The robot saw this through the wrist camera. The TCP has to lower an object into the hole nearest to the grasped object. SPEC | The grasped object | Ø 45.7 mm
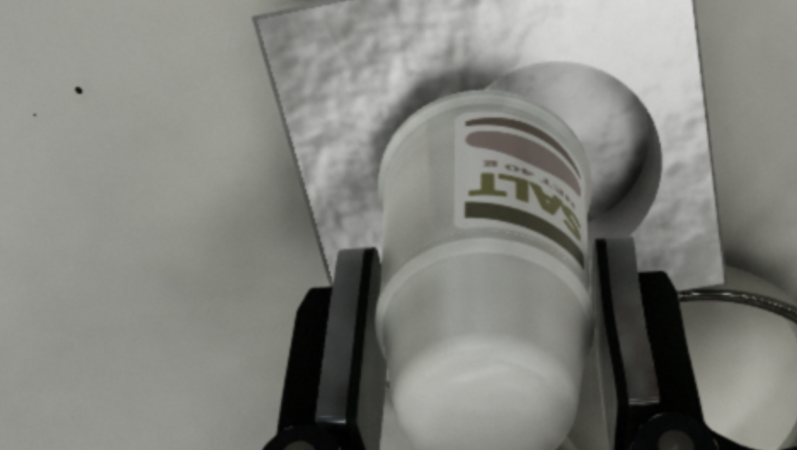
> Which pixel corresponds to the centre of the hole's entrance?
[555, 167]
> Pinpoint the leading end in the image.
[484, 187]
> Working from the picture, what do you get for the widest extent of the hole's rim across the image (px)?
212
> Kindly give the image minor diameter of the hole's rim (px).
203
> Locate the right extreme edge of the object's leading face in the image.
[590, 191]
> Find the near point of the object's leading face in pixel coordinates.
[490, 88]
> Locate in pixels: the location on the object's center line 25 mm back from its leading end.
[483, 253]
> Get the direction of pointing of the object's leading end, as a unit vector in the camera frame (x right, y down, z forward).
[0.02, -0.57, 0.82]
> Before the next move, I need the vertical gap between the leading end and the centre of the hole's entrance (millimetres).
20
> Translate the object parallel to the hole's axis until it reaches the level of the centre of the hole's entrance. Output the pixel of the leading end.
[489, 162]
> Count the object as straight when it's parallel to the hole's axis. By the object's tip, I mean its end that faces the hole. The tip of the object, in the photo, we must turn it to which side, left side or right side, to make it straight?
right
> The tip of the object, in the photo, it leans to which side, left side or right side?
left
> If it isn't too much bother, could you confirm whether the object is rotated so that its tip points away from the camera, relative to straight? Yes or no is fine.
No
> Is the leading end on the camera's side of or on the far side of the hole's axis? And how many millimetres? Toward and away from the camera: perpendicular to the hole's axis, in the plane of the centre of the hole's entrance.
0 mm
